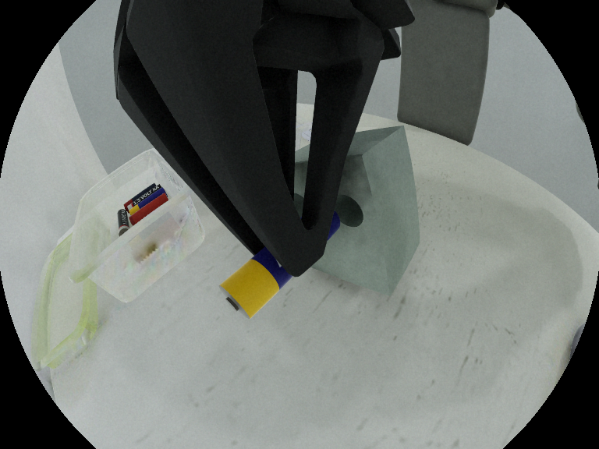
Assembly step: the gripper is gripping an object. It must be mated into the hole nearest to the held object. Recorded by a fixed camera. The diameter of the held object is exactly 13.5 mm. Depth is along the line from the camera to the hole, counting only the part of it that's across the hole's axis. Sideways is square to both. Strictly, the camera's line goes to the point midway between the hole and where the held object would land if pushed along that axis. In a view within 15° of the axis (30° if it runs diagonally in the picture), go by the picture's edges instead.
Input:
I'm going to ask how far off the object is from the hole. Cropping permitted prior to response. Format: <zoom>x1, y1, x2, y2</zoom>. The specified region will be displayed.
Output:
<zoom>210, 160, 410, 360</zoom>
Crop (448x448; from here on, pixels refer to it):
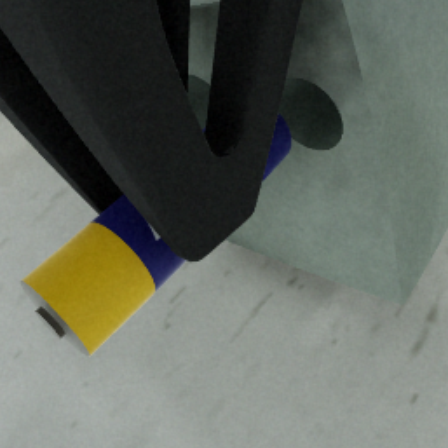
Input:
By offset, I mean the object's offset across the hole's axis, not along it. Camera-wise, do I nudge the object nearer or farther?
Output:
nearer
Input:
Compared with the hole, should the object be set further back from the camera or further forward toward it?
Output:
Further forward
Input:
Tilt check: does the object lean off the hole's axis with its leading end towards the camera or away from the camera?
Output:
Away
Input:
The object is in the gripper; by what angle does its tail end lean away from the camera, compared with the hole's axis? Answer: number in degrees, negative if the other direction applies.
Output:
-6
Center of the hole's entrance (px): (305, 115)
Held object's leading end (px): (260, 129)
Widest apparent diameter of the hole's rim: 86 px
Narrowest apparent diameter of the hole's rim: 56 px
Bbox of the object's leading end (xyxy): [230, 96, 292, 160]
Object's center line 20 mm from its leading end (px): (190, 195)
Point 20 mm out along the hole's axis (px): (232, 186)
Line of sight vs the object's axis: 48°
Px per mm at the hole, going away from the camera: 3.8
